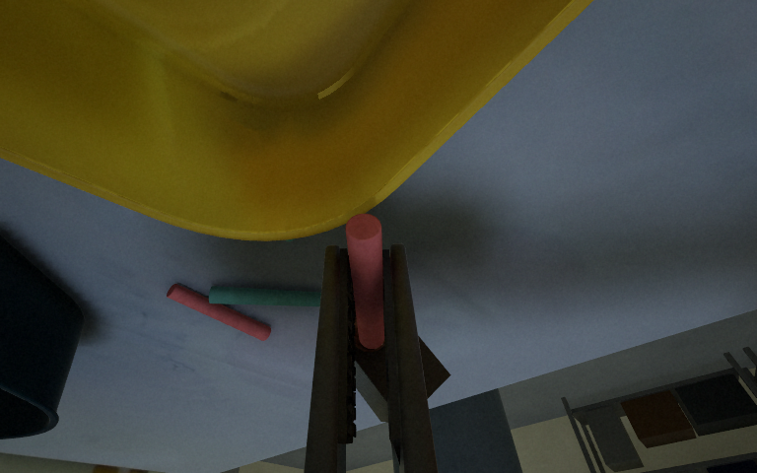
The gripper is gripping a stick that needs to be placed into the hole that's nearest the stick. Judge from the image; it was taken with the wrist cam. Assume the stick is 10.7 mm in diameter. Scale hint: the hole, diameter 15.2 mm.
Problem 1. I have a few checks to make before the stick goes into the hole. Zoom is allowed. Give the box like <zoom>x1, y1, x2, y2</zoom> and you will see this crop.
<zoom>330, 280, 440, 390</zoom>
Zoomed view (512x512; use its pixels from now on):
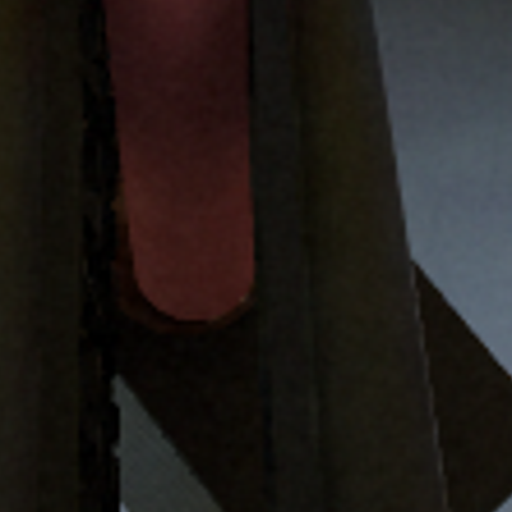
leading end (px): (195, 262)
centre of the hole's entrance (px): (183, 238)
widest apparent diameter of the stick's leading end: 122 px
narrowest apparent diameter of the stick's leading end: 116 px
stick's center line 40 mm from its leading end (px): (178, 45)
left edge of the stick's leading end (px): (134, 265)
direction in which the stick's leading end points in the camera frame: [0.01, 0.60, 0.80]
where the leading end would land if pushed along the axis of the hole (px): (189, 268)
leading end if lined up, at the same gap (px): (189, 232)
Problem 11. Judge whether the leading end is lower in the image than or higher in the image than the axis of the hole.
lower
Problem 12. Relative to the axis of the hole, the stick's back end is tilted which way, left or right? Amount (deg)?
left, 11 degrees
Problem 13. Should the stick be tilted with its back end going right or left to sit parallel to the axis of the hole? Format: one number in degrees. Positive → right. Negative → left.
+11
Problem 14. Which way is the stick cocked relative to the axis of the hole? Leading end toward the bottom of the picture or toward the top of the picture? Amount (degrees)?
down, 11 degrees
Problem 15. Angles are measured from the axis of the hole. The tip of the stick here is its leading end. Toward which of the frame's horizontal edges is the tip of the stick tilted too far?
Toward the bottom edge
